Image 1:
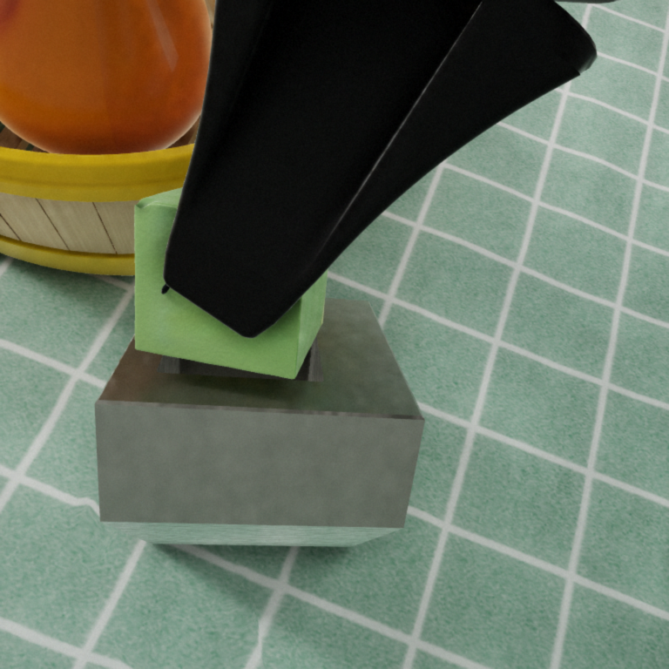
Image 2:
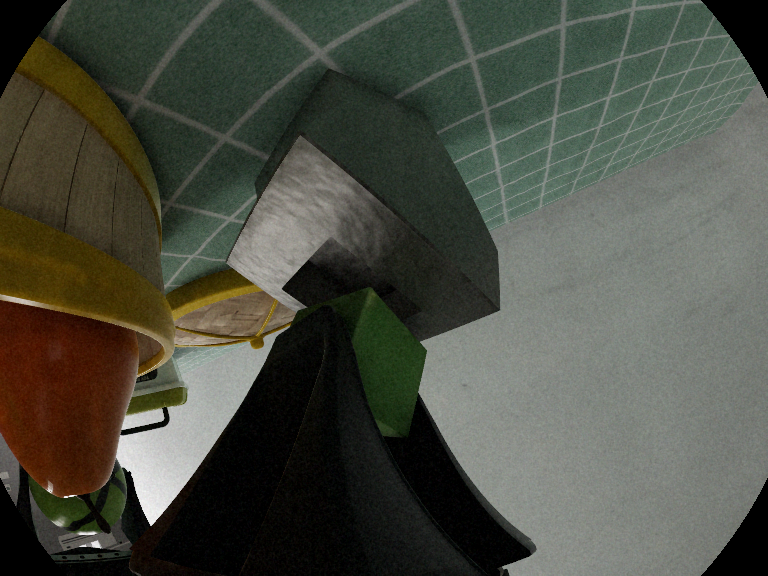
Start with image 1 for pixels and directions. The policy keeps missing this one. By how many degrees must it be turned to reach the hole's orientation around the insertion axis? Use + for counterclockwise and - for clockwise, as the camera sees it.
14°
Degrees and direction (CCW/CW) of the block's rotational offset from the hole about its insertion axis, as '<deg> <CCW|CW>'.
14 CW
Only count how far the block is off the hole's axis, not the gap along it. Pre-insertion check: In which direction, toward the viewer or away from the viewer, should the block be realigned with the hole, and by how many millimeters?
Away from the viewer, 10 mm
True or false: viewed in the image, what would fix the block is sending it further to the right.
True
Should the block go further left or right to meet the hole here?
right
